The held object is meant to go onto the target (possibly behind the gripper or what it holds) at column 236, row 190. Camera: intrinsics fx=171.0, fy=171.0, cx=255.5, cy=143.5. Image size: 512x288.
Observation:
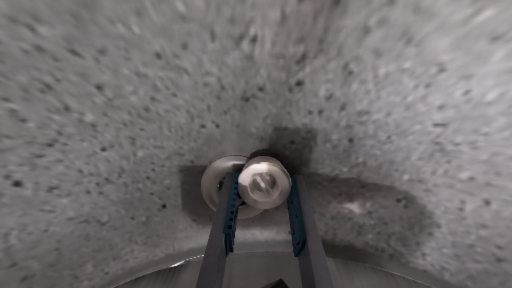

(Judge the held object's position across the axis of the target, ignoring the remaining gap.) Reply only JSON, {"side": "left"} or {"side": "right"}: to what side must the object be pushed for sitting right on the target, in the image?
{"side": "left"}
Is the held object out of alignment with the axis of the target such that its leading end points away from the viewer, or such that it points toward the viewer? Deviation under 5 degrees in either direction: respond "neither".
neither
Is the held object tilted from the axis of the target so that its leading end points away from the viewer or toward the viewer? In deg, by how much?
1 degree away
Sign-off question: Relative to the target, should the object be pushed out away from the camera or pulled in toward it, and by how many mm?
Out away from the camera, 17.3 mm
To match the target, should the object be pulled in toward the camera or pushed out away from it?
Pushed out
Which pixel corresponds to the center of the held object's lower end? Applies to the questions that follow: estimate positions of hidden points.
(263, 175)
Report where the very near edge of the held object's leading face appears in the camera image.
(266, 155)
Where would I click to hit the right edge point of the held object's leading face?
(285, 178)
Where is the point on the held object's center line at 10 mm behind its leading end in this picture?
(264, 182)
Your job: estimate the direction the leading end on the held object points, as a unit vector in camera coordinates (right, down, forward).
[0.03, -0.30, 0.95]
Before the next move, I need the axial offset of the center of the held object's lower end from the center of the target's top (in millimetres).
1.4
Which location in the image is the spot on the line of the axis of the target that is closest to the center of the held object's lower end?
(236, 191)
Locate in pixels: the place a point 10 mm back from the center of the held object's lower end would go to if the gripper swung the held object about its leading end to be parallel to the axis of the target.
(263, 182)
